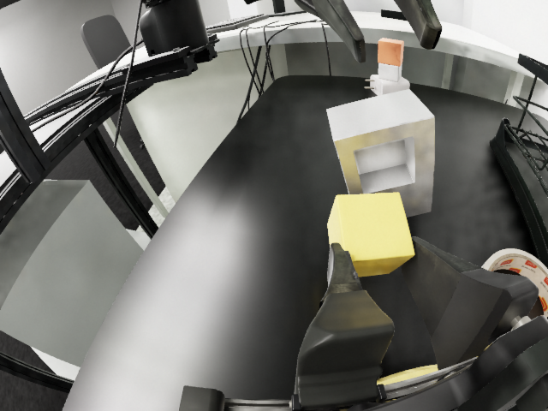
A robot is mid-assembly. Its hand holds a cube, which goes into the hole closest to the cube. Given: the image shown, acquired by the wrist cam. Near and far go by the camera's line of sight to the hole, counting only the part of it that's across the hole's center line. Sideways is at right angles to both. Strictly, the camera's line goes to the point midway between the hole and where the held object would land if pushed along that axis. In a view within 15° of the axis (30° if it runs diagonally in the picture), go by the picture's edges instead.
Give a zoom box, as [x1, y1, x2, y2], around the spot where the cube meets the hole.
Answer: [240, 70, 450, 280]
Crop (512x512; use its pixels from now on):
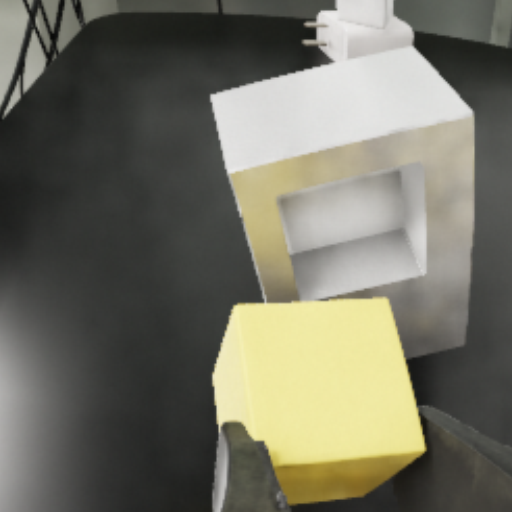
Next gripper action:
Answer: Swing the cube's rear end 15° toward the camera, pivoting on its leading end. Turn it 20° counterclockwise, as seen from its rear end. Move the cube 21.9 mm right. Then guide it straight in.
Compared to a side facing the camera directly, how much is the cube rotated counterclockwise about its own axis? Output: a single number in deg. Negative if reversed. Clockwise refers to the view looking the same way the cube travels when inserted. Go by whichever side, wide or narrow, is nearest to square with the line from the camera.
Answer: -20
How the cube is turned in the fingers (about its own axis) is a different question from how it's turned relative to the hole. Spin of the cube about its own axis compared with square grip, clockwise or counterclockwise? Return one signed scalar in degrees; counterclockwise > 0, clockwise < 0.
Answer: +1
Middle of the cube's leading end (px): [295, 338]
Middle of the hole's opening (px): [358, 237]
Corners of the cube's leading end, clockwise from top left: [233, 302], [389, 295], [341, 366], [211, 374]
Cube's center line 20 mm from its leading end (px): [310, 421]
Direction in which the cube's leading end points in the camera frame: [-0.03, -0.88, 0.48]
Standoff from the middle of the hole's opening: 25.6 mm
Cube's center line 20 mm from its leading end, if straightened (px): [308, 410]
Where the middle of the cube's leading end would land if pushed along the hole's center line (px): [278, 263]
